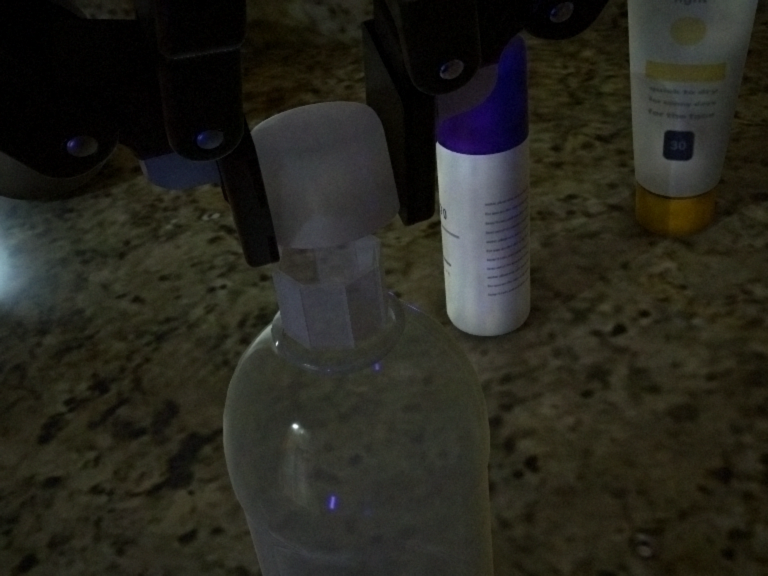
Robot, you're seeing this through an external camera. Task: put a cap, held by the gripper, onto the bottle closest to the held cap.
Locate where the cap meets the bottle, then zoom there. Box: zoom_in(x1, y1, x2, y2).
zoom_in(200, 110, 440, 350)
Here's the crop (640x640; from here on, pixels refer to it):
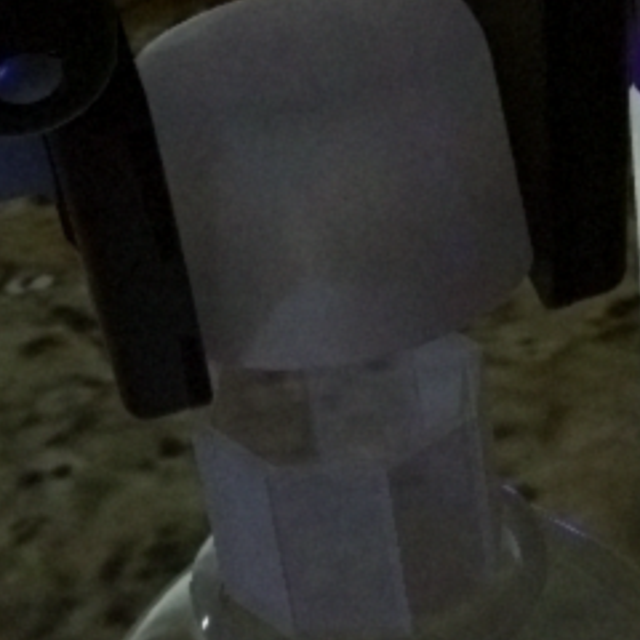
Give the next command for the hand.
Swing the cap's top 2.4 degrees right and 8.4 degrees to the near side, pivoting on its bottom. Move the cap 2.3 mm left and 5.2 mm to the near side. Then guide it straight on.
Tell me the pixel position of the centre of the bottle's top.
(337, 387)
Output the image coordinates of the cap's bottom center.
(350, 280)
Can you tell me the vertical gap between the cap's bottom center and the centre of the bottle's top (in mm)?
5.6
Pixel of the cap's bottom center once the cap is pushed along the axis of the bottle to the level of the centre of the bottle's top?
(360, 342)
